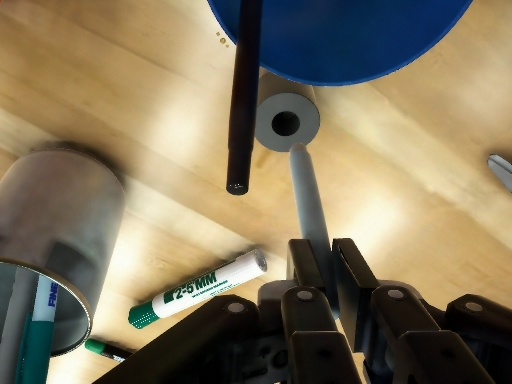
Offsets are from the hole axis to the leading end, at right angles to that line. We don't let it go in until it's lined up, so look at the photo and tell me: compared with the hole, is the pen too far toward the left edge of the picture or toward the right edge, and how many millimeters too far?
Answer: Toward the right edge, 4.1 mm

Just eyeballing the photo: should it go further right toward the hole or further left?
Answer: It should go further left.

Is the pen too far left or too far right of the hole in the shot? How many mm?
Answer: Right, 4.1 mm

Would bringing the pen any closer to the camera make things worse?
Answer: No

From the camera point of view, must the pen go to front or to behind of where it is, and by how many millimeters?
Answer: To front, 1.8 mm

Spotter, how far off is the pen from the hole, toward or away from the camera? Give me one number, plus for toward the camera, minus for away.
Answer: -1.8 mm
